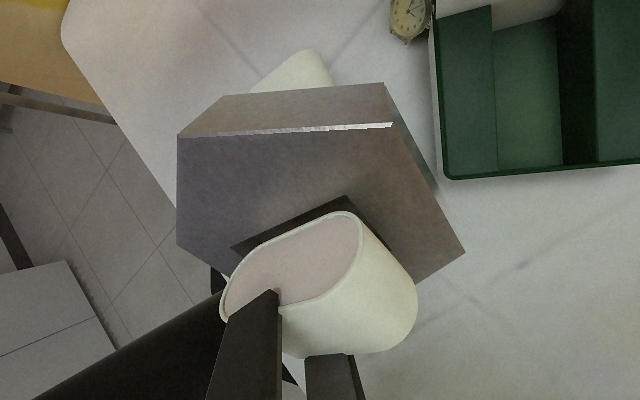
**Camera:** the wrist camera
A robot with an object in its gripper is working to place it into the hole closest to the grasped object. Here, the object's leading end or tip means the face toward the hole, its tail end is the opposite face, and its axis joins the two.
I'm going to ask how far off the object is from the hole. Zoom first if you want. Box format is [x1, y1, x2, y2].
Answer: [180, 50, 530, 400]
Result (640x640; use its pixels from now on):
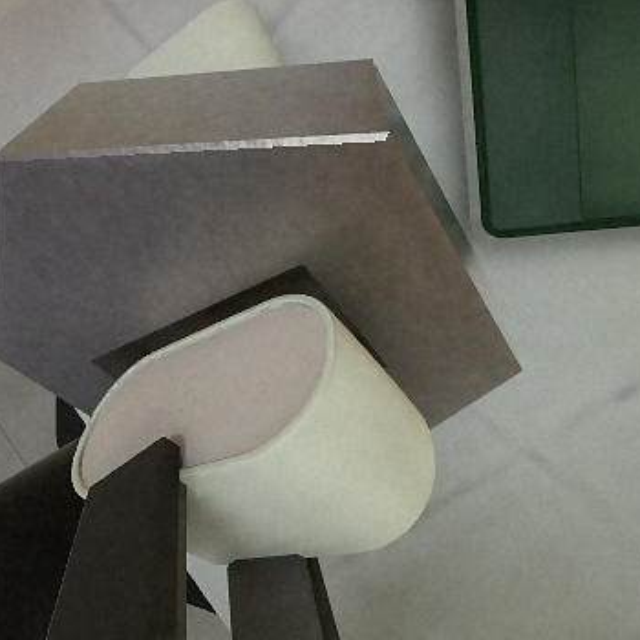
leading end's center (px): [255, 372]
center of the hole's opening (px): [230, 364]
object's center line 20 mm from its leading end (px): [243, 440]
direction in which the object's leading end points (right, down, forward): [0.13, -0.66, 0.74]
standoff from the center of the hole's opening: 4.1 mm
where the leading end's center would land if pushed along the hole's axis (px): [256, 360]
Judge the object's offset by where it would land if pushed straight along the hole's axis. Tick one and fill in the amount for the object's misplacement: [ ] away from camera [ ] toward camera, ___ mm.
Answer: Toward camera, 4.1 mm
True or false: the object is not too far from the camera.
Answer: True
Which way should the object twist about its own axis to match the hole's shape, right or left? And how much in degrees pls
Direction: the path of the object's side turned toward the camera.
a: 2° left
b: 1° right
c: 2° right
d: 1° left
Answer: c
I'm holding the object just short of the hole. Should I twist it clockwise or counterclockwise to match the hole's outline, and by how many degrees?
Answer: Clockwise, 2 degrees.
